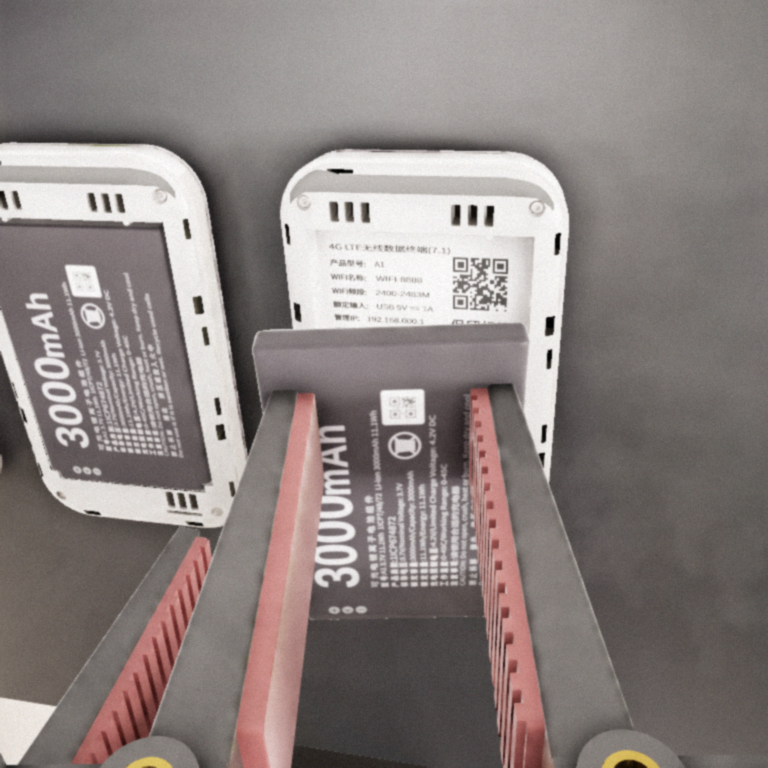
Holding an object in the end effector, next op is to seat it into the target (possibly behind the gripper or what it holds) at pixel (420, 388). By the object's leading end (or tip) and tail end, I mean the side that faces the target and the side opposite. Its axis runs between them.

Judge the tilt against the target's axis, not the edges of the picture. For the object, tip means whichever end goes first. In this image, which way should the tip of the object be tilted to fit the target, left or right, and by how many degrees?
Right, 12 degrees
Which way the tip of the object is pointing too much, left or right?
It points too much to the left.
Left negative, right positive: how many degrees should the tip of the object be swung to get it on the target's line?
12°
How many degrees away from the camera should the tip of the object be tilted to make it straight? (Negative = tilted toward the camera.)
3°
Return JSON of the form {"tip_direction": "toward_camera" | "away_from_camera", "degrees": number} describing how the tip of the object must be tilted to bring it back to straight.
{"tip_direction": "away_from_camera", "degrees": 3}
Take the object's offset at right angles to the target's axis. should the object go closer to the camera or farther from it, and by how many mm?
closer to the camera, 2.7 mm
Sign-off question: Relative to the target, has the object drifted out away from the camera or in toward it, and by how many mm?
Out away from the camera, 2.7 mm
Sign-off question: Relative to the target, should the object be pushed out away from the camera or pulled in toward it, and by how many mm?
In toward the camera, 2.7 mm
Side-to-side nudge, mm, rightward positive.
-0.9 mm
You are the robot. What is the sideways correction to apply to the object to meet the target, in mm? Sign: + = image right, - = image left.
-0.9 mm
